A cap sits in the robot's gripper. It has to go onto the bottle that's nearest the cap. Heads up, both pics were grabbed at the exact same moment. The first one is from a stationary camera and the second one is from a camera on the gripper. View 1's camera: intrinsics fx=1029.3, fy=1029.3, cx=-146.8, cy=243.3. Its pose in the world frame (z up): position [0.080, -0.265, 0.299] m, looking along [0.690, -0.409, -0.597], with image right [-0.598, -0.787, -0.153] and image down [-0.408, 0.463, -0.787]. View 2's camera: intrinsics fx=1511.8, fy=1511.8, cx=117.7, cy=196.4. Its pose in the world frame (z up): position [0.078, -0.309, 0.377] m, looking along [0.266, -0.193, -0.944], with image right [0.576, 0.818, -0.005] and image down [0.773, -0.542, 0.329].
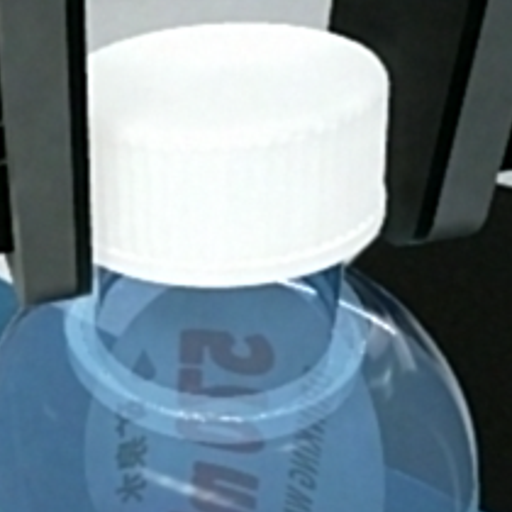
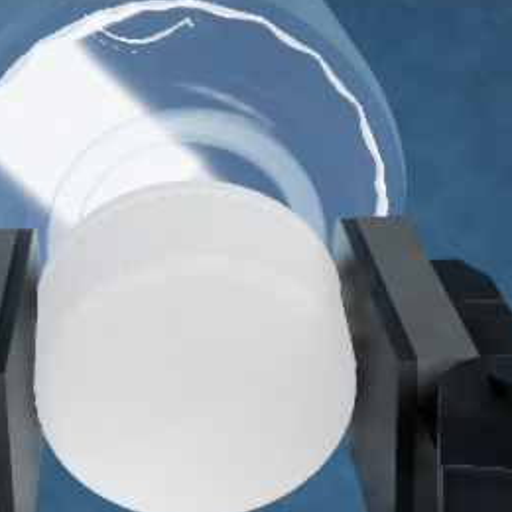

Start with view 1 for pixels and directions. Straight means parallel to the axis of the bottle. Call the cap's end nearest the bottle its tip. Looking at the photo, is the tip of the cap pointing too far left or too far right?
It's pointing too far right.

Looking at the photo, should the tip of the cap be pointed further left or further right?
It should be pointed further left.

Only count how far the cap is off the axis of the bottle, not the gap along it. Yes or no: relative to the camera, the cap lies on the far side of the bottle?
Yes

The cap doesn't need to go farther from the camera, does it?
No, it doesn't.

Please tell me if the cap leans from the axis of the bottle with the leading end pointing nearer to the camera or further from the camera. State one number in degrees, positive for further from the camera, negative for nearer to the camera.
-8

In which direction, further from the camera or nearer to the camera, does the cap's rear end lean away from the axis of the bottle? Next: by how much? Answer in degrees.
8° further
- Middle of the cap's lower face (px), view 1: (212, 207)
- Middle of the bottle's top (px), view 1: (209, 311)
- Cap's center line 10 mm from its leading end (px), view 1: (211, 118)
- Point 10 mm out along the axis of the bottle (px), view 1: (214, 240)
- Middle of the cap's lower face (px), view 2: (188, 314)
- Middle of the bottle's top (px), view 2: (186, 252)
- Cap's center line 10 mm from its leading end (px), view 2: (193, 370)
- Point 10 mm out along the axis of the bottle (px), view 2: (190, 286)
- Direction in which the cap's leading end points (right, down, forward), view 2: [-0.01, -0.47, 0.88]
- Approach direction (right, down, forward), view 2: [0.01, -0.33, 0.94]
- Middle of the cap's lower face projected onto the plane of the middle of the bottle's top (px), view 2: (184, 269)
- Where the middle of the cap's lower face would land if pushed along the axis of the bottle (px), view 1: (206, 299)

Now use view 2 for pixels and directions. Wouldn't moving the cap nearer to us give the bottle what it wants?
Yes

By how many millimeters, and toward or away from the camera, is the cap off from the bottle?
2.0 mm away from the camera.
